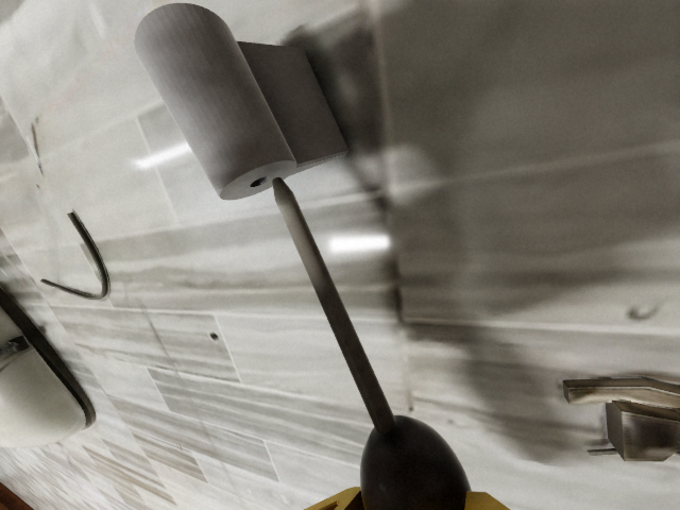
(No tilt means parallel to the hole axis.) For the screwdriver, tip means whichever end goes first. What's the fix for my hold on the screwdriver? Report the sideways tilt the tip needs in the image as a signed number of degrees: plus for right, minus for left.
-4.2°
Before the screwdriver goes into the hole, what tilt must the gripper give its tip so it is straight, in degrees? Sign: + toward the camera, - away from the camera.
+15.1°
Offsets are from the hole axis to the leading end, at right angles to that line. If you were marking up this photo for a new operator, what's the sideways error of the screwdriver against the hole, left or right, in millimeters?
Right, 5.0 mm
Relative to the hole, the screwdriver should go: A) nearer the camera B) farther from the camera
B
